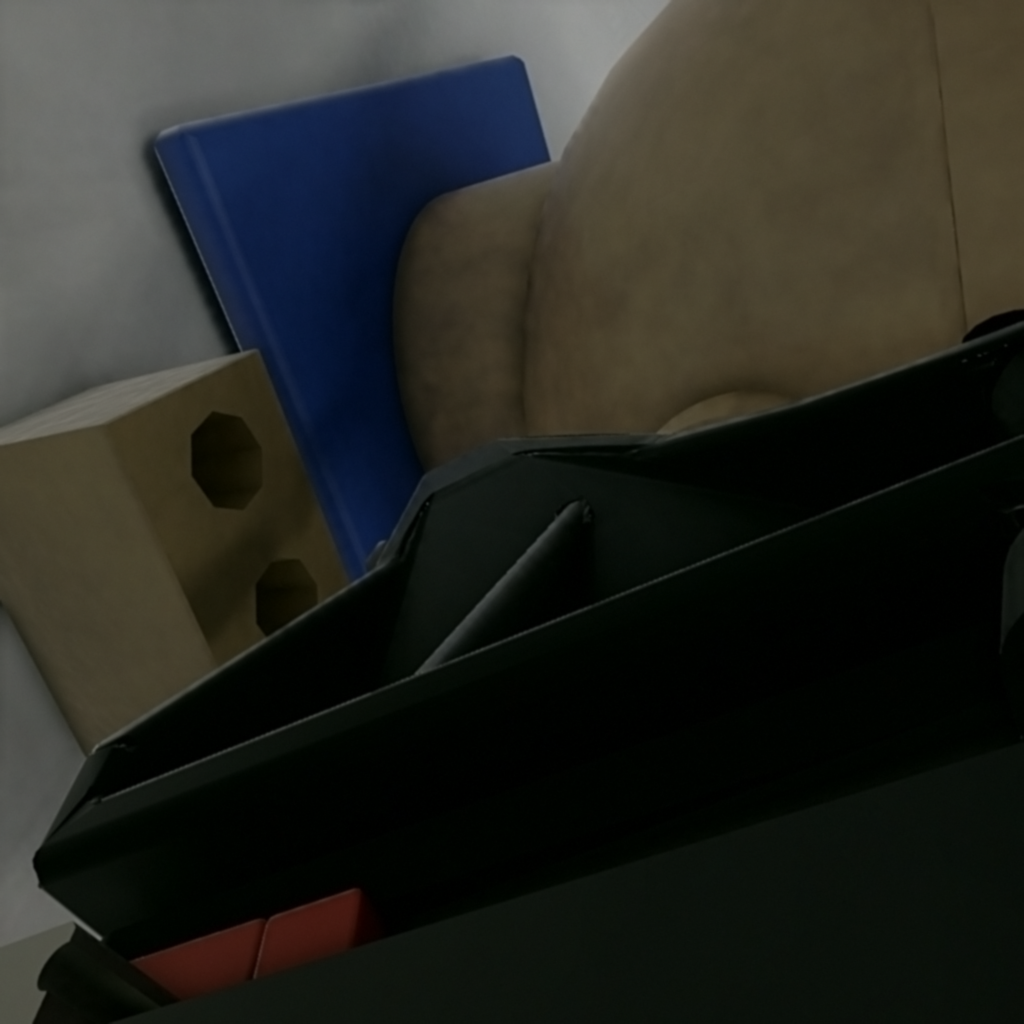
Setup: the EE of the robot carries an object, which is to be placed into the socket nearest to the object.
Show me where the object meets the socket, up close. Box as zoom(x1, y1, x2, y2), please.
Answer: zoom(170, 380, 450, 660)
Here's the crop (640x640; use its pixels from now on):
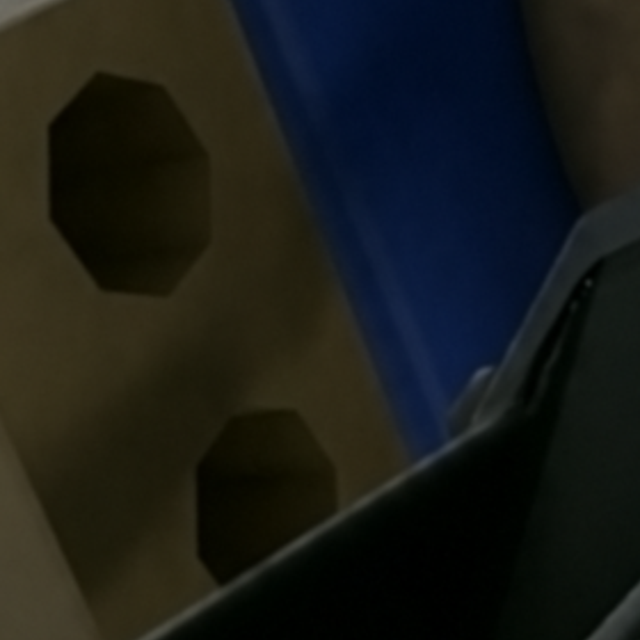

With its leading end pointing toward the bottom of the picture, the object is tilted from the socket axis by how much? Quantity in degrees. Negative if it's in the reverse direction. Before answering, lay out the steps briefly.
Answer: Leading end at [456, 428]
10 mm back along its center line: [582, 388]
If it were straight, that would be at [590, 417]
The difference has a component of 28.9 px toward the top of the picture
At about 16.57 px/mm, that's 28.9 / 16.57 = 1.7 mm
Its rear end leans asin(1.7 / 10) = 10° that way, so its leading end points toward the bottom of the picture
=> +10

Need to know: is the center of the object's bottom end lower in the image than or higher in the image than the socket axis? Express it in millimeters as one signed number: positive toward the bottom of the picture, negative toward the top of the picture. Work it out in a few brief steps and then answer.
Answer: Leading end at [456, 428], socket at [269, 511]
Gap along the axis ≈ 11.9 mm
Pushed straight in, it lands at [308, 441]
Its miss has a component of 66.5 px toward the top of the picture
Scale that way ≈ 15.6 px/mm
Offset = 66.5 / 15.6 = 4.3 mm
=> -4.3

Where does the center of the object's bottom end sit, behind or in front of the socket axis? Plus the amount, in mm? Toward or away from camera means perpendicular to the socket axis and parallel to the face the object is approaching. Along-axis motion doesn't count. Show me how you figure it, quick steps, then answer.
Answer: Leading end at [456, 428], socket at [269, 511]
Gap along the axis ≈ 11.9 mm
Pushed straight in, it lands at [308, 441]
Its miss has a component of 43.3 px away from the viewer
Scale that way ≈ 10.49 px/mm
Offset = 43.3 / 10.49 = 4.1 mm
=> Behind, 4.1 mm

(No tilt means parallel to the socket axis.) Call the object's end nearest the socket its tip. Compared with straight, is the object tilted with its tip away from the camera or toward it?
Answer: It's tilted with its tip away from the camera.

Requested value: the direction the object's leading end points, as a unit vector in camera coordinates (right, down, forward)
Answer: [-0.83, 0.27, 0.48]

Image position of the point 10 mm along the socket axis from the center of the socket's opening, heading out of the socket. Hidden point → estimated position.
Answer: [395, 502]

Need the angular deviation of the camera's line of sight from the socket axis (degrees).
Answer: 48°

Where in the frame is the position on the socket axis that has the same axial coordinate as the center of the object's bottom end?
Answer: [420, 501]
